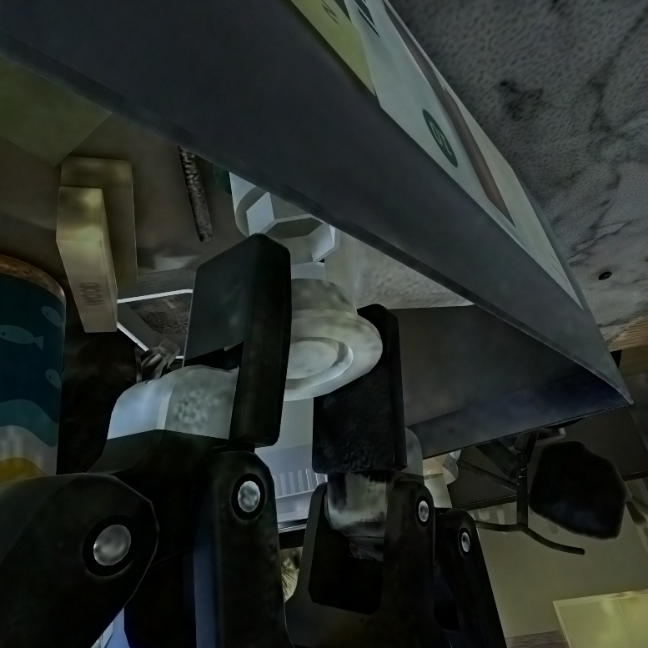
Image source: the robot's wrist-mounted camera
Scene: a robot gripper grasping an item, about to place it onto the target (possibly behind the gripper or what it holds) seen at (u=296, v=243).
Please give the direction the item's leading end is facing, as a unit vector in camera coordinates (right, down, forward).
[-0.16, -0.82, 0.54]
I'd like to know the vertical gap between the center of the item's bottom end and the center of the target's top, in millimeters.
19.8
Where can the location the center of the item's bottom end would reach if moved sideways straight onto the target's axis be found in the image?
[310, 316]
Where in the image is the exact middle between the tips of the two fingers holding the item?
[306, 286]
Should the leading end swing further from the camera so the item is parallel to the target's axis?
No
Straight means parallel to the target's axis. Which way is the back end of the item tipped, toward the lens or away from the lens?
Toward the lens
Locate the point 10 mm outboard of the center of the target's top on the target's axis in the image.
[303, 278]
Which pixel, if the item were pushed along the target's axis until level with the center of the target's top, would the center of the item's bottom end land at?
[280, 244]
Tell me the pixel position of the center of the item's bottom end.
[292, 318]
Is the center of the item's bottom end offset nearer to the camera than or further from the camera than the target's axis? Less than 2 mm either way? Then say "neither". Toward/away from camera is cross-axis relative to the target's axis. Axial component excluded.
neither
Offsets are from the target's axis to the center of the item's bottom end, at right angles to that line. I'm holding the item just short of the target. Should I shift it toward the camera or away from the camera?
I should shift it away from the camera.
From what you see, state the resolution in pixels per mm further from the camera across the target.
2.3
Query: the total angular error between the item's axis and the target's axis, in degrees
9
